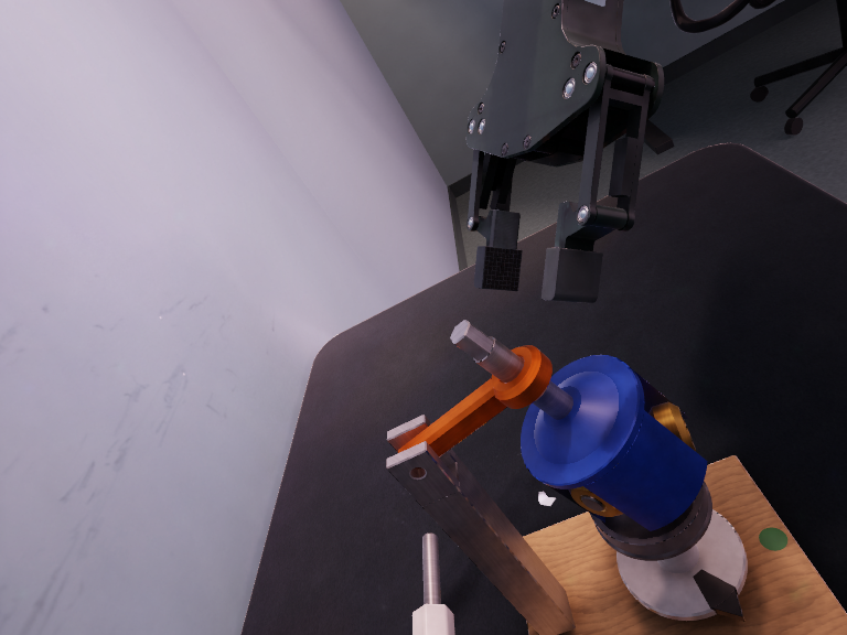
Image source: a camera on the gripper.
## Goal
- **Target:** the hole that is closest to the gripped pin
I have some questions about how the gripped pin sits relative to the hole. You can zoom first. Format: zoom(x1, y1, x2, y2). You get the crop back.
zoom(330, 440, 510, 620)
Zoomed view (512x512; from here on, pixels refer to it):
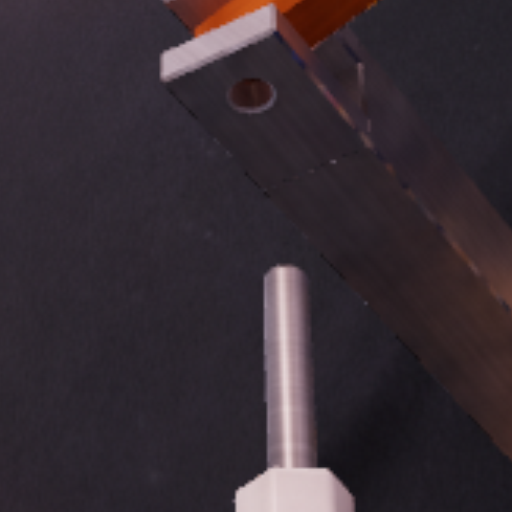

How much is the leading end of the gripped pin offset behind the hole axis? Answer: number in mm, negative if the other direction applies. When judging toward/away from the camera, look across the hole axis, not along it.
1.8

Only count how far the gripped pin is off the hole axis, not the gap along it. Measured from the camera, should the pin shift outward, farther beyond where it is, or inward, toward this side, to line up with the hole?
Inward

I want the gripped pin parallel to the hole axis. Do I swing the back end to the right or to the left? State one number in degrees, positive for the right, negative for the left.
1

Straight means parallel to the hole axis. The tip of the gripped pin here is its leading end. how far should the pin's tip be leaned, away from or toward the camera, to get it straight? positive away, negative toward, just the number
+5°

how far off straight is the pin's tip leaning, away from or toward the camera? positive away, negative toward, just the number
-5°

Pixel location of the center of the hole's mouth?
(251, 95)

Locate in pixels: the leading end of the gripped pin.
(285, 273)

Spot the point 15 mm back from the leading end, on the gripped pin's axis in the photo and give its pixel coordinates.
(289, 383)

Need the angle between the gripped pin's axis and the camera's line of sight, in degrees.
60

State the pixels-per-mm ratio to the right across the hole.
6.7

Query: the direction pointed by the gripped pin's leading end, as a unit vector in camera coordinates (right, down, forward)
[-0.03, -0.61, 0.79]

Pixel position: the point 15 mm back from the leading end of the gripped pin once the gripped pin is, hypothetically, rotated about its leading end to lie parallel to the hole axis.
(290, 377)

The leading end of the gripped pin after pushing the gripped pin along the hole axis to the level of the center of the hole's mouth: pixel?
(277, 102)

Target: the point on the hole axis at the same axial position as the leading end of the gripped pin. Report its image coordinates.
(256, 266)
